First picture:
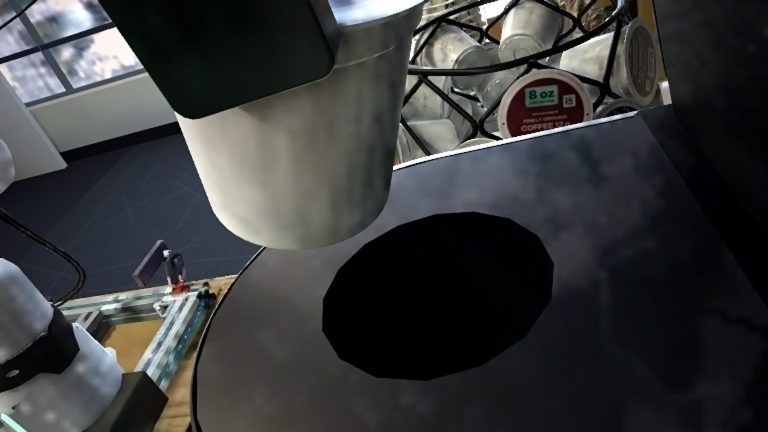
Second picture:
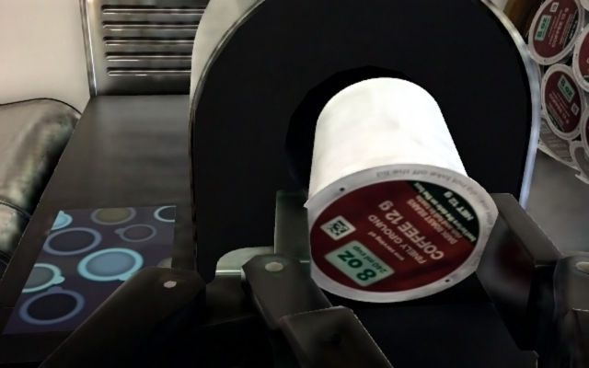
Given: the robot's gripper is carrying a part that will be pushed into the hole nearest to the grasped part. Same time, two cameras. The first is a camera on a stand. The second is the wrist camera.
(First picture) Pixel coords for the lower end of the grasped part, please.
(301, 193)
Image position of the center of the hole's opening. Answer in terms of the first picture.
(431, 283)
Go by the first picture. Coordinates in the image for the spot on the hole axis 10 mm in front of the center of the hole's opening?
(421, 251)
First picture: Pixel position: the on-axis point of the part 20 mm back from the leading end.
(293, 107)
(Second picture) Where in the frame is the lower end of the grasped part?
(377, 125)
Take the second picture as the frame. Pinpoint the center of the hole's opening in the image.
(363, 143)
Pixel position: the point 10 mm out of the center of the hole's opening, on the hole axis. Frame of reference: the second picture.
(370, 154)
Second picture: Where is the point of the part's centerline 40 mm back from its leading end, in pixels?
(391, 226)
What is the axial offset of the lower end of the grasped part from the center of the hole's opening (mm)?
33.5 mm
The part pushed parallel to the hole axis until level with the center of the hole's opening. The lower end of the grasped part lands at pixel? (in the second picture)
(354, 91)
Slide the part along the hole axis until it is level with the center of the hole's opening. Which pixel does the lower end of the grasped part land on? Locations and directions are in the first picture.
(353, 307)
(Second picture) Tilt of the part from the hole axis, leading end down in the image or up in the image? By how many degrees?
Up, 19 degrees
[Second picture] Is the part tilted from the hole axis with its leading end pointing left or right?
Right
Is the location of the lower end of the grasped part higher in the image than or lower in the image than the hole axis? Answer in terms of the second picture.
Higher
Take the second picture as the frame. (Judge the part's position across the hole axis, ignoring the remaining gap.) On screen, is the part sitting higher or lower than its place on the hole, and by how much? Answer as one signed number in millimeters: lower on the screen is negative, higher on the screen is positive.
+19.2 mm
